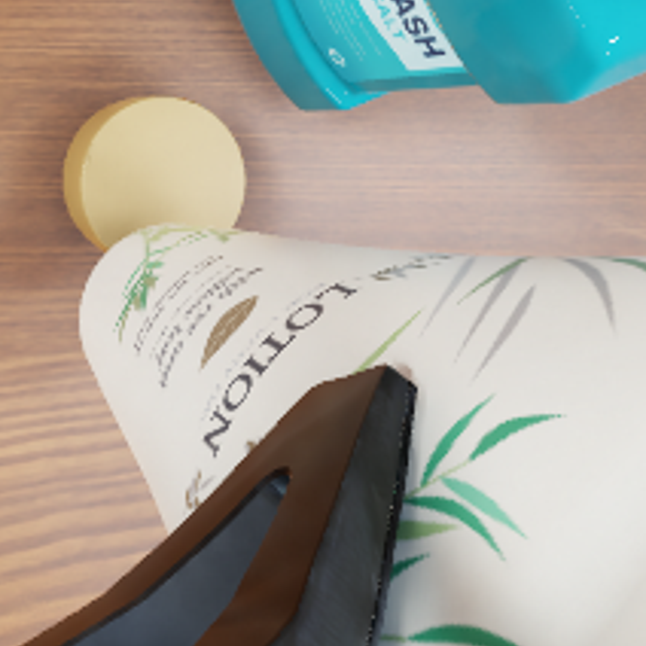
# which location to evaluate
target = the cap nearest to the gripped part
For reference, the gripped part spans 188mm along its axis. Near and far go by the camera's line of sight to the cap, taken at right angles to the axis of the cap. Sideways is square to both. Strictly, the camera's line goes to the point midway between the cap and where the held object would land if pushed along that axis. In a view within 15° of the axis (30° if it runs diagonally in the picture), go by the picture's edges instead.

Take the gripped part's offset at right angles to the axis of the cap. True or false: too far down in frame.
True
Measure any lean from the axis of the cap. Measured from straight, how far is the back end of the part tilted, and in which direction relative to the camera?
6°, toward the camera
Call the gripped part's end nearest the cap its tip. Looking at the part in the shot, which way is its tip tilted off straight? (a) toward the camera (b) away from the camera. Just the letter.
b
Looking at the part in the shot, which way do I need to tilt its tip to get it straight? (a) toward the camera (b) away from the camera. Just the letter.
a
